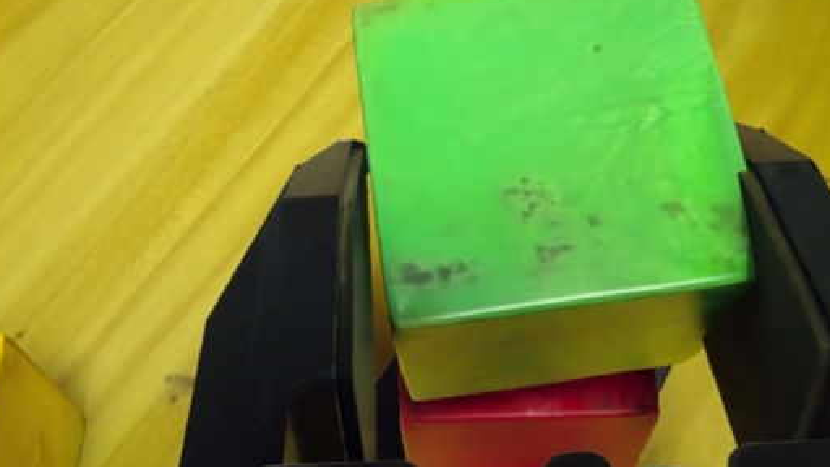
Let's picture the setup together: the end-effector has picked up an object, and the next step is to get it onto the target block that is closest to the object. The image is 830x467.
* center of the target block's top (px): (520, 298)
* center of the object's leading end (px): (527, 249)
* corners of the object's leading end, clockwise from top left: (379, 147), (629, 112), (692, 364), (411, 403)
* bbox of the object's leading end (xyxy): [379, 112, 692, 403]
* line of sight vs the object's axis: 20 deg
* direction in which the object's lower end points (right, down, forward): [0.04, 0.39, 0.92]
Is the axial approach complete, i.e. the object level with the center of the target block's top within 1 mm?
no
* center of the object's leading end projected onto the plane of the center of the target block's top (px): (522, 296)
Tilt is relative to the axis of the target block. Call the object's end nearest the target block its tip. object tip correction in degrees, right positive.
2
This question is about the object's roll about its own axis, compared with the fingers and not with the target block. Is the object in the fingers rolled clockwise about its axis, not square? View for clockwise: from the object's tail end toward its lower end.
no
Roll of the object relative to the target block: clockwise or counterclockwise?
counterclockwise
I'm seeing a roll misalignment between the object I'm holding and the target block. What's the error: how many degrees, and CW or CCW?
6° CCW
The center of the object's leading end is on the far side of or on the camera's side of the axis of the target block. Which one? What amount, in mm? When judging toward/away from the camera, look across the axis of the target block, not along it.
0.4 mm to the far side
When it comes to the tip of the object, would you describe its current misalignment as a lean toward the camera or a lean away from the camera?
Away
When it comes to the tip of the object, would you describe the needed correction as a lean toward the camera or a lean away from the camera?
Toward
